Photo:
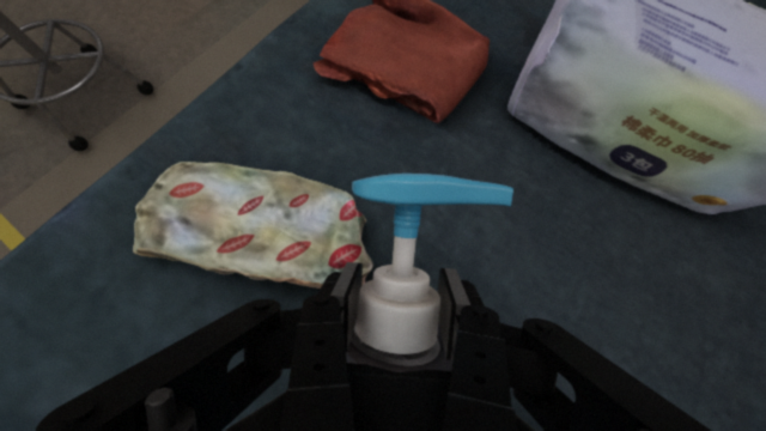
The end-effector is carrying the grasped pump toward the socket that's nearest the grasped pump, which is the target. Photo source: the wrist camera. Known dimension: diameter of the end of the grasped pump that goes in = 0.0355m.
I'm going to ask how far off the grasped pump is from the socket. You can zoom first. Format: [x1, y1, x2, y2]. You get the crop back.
[200, 101, 530, 431]
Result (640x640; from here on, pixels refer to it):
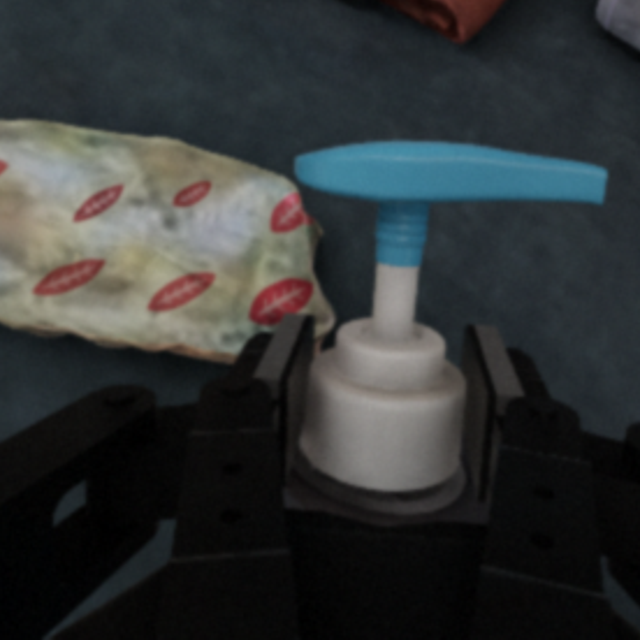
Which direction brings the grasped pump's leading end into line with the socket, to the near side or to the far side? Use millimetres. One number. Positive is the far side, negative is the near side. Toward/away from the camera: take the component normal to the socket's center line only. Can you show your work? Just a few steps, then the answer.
Leading end at (380,447), socket at (374,452)
Gap along the axis ≈ 5.3 mm
Pushed straight in, it lands at (375,467)
Its miss has a component of 14.1 px to the near side
Scale that way ≈ 2.29 px/mm
Offset = 14.1 / 2.29 = 6.2 mm
Final answer: +6.2
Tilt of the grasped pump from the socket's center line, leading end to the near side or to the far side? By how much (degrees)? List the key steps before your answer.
If it were straight, the grasped pump would be seen about 61° from end-on
It's seen about 63° from end-on
Its back end leans 63 - 61 = 2° to the far side, so its leading end points to the near side
Final answer: Near side, 2 degrees
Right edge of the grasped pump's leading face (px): (459,458)
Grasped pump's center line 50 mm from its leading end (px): (401,230)
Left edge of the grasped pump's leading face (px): (304,435)
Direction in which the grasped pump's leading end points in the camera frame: [-0.08, 0.98, 0.15]
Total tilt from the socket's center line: 7 degrees
